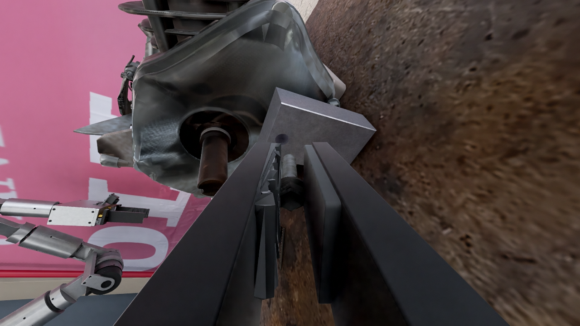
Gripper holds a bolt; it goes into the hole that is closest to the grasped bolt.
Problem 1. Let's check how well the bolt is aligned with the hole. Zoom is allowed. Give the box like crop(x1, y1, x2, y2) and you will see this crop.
crop(230, 100, 350, 220)
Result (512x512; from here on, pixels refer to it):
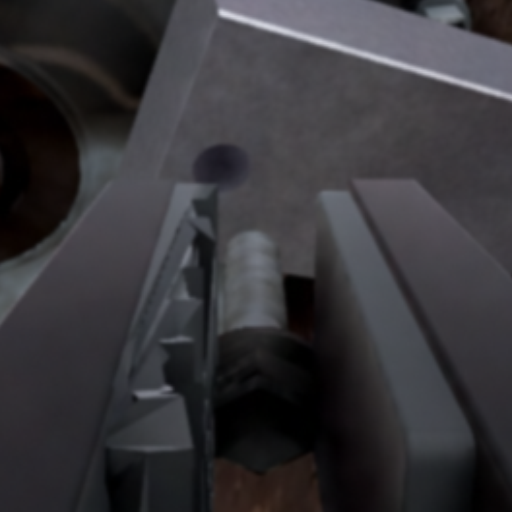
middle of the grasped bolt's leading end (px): [252, 256]
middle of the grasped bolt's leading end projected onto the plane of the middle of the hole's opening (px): [227, 167]
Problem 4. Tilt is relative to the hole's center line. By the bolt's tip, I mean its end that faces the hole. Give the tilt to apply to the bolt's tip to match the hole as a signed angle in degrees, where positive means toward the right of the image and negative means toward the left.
-6°
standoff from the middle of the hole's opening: 20.9 mm
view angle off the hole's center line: 38°
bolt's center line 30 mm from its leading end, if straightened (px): [301, 434]
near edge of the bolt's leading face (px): [246, 231]
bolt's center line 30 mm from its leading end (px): [257, 387]
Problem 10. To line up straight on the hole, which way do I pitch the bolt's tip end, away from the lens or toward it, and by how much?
Toward the lens, 17°
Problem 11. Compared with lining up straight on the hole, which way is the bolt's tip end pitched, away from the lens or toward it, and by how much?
Away from the lens, 17°
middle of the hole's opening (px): [222, 169]
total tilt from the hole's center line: 18°
